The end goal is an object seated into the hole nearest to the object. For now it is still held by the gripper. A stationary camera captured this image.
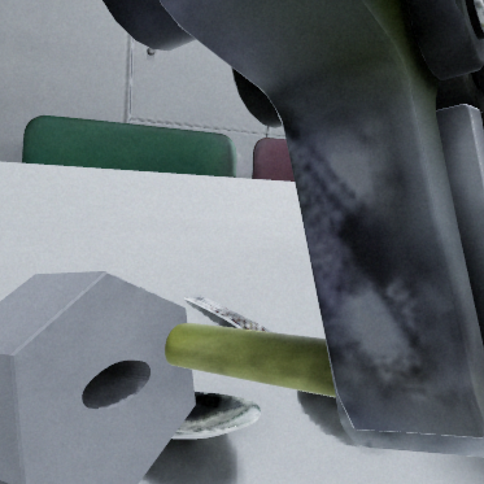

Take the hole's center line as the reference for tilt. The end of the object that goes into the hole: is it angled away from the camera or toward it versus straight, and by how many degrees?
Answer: Toward the camera, 6°
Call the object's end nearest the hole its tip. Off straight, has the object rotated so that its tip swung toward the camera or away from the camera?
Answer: Toward the camera
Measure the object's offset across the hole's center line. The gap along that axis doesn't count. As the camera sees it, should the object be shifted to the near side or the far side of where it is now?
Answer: the far side
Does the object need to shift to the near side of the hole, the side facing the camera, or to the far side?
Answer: far
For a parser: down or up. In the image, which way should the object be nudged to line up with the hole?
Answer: down
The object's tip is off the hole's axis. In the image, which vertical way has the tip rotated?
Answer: Up
